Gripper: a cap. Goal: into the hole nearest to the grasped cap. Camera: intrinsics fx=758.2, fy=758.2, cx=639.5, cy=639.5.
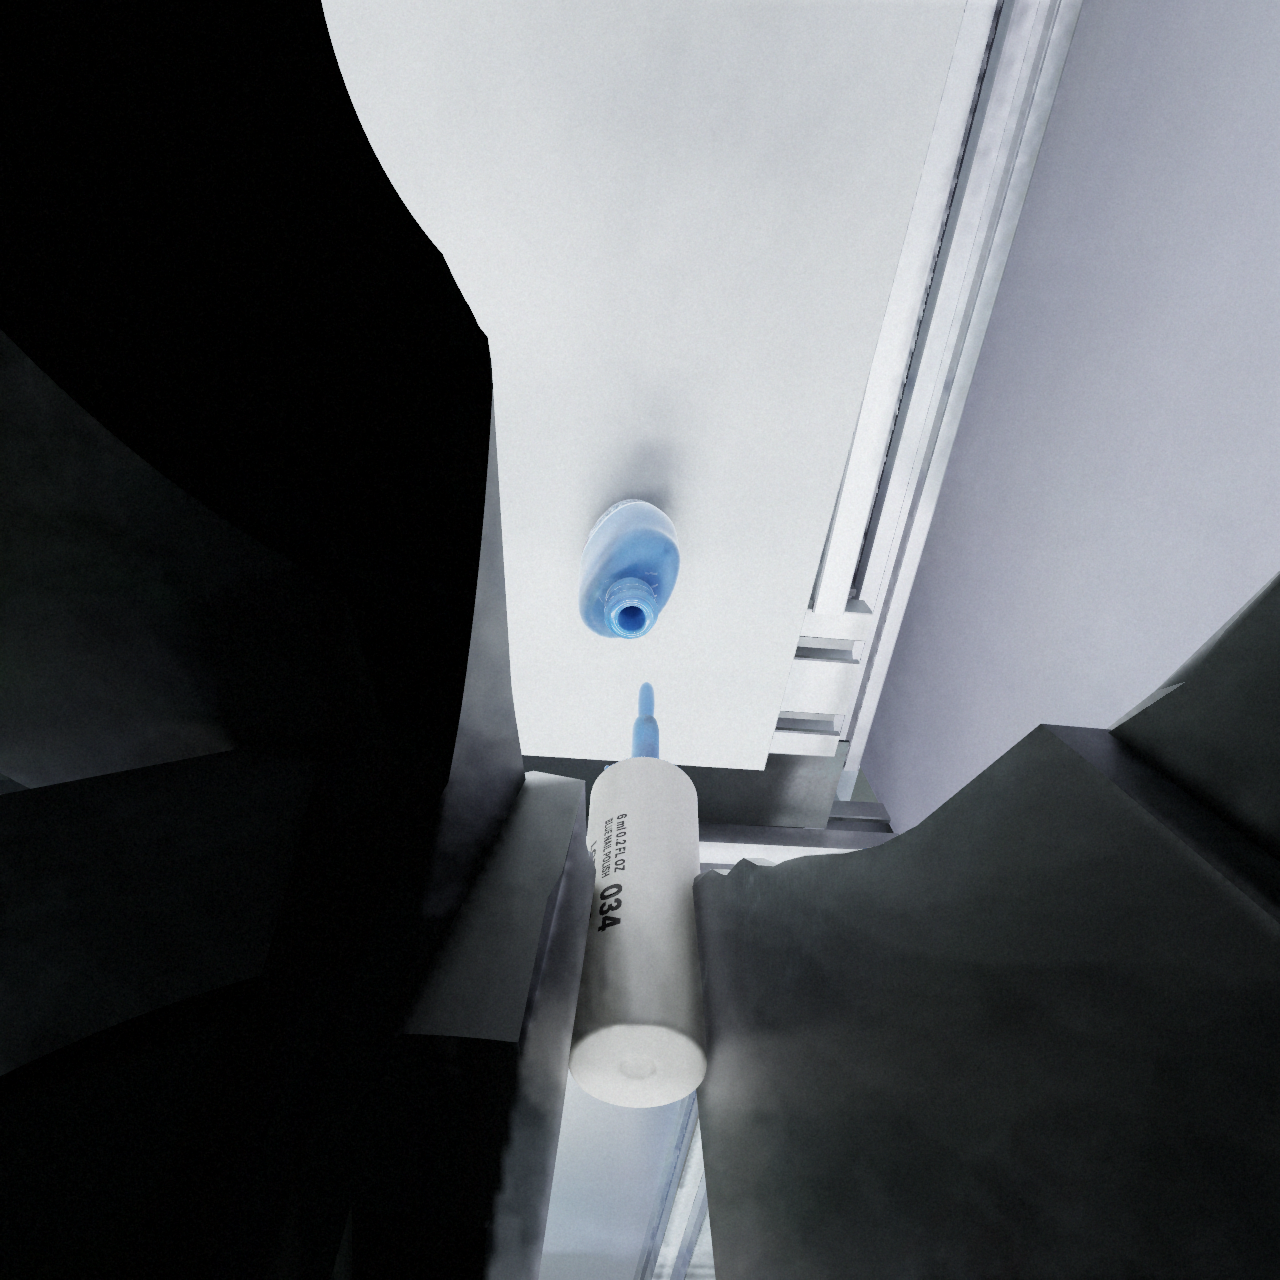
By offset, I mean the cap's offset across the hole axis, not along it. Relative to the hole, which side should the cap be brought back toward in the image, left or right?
Left

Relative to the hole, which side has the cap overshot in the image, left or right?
Right

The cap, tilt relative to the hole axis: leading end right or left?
Right

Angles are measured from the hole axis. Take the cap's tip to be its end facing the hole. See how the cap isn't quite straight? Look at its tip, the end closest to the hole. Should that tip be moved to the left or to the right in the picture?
Left

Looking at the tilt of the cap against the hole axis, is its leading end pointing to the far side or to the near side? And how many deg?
0°
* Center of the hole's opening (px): [631, 619]
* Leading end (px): [646, 684]
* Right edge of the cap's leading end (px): [653, 684]
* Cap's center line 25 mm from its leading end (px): [644, 763]
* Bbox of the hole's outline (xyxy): [618, 606, 645, 631]
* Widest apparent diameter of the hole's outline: 27 px
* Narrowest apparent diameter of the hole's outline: 24 px
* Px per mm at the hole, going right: 4.3
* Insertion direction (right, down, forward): [-0.04, -0.46, 0.89]
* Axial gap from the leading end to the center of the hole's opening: 29.7 mm
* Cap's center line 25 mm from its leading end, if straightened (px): [654, 762]
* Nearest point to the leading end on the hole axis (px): [636, 685]
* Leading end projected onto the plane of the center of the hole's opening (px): [639, 618]
